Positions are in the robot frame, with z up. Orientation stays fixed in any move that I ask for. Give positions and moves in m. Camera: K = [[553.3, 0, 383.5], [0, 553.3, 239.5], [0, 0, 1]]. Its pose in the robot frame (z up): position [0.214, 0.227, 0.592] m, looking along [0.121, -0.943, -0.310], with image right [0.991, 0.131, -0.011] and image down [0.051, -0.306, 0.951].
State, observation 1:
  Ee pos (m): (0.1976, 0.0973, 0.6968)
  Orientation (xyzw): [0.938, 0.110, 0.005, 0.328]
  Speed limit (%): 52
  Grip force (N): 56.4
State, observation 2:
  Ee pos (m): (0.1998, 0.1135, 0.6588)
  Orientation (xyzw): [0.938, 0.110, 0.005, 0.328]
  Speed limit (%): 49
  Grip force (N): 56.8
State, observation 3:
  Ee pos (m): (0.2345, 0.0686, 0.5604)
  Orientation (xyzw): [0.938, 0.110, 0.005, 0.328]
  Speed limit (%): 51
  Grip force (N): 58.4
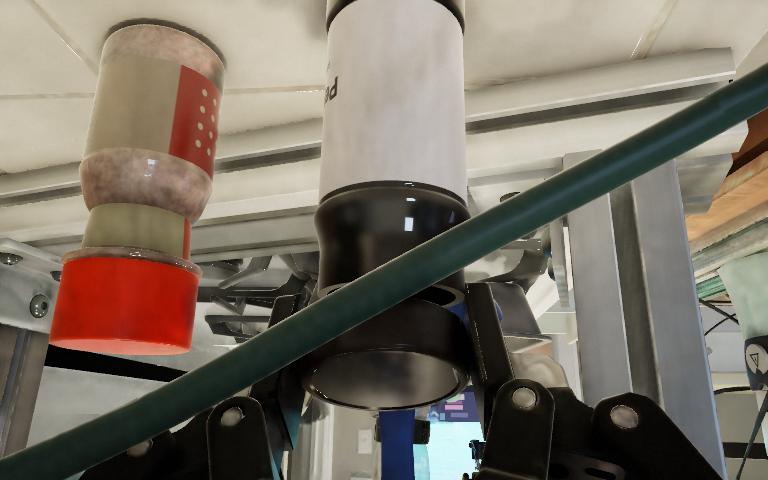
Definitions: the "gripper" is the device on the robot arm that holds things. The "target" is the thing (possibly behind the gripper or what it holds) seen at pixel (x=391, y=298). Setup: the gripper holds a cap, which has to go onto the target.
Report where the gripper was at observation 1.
(0.1976, 0.0973, 0.6968)
